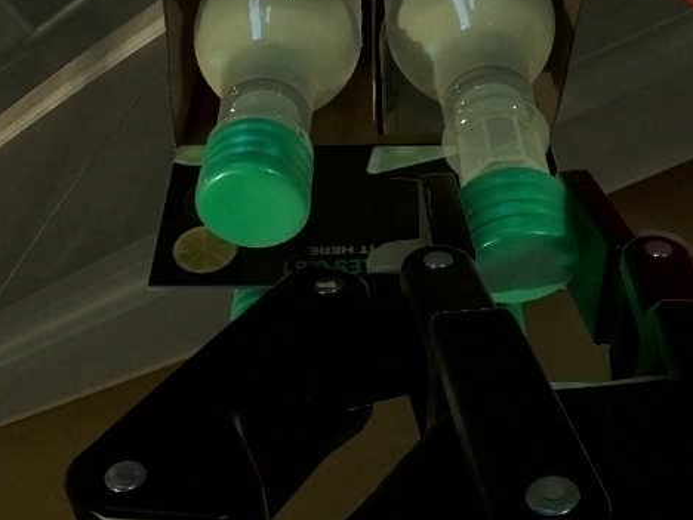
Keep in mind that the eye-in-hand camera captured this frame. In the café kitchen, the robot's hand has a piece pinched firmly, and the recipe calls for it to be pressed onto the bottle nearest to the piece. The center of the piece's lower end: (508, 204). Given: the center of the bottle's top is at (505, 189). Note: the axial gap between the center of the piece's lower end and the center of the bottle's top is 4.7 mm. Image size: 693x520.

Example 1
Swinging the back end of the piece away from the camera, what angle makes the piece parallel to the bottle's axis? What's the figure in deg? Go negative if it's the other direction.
-6.9

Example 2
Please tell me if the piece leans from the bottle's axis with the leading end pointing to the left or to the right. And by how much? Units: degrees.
1.0° right

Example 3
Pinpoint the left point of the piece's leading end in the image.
(449, 215)

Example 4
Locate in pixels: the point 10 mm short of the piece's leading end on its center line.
(514, 242)

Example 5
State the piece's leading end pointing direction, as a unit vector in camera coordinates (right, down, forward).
[0.00, -0.79, 0.61]

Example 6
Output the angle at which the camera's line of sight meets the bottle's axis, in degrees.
43.6

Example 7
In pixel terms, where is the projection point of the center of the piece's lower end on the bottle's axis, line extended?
(508, 203)

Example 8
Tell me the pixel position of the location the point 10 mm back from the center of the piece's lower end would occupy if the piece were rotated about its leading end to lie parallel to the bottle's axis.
(515, 238)
